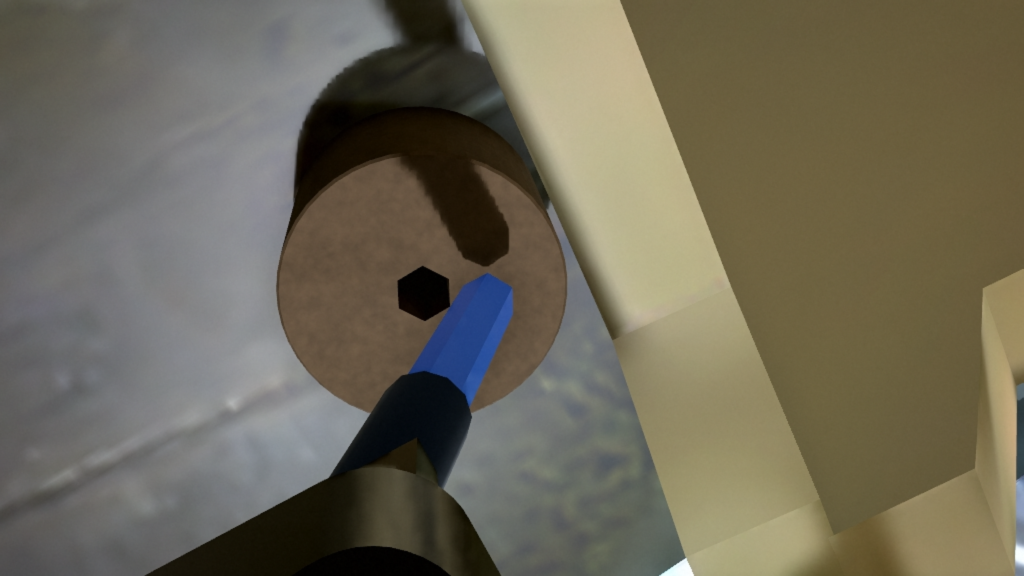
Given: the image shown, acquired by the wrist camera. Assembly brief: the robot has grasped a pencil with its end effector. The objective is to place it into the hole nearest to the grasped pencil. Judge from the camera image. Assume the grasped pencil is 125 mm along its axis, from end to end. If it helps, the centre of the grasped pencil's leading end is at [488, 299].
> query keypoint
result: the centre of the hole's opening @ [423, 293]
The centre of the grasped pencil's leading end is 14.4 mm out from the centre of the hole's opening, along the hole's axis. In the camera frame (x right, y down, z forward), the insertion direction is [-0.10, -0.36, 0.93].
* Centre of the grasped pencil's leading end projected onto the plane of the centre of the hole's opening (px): [481, 269]
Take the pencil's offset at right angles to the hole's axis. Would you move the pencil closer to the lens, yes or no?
No
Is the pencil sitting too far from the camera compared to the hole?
No
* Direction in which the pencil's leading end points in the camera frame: [0.16, -0.32, 0.94]
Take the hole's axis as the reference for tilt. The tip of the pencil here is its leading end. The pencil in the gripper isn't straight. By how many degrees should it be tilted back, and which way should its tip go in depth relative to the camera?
4.4°, tip toward the camera
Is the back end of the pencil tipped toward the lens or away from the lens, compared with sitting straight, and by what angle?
Toward the lens, 4.4°
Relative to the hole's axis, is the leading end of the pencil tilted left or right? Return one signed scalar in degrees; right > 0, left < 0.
14.3
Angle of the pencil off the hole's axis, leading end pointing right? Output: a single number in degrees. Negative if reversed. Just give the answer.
14.3
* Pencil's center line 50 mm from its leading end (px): [416, 431]
